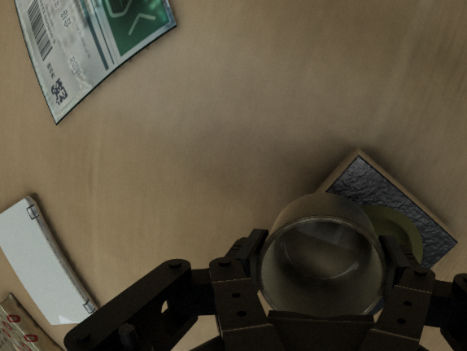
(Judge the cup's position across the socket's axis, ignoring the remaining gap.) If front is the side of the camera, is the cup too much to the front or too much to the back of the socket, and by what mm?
Too much to the front, 26.1 mm.
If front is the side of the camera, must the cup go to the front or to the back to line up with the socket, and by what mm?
To the back, 26.1 mm.
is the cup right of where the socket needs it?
no
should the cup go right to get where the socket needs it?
yes
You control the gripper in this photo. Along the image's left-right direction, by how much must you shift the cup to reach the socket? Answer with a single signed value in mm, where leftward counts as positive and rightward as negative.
-24.8 mm
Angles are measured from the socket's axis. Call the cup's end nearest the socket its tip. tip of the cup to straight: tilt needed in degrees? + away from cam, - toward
-7°
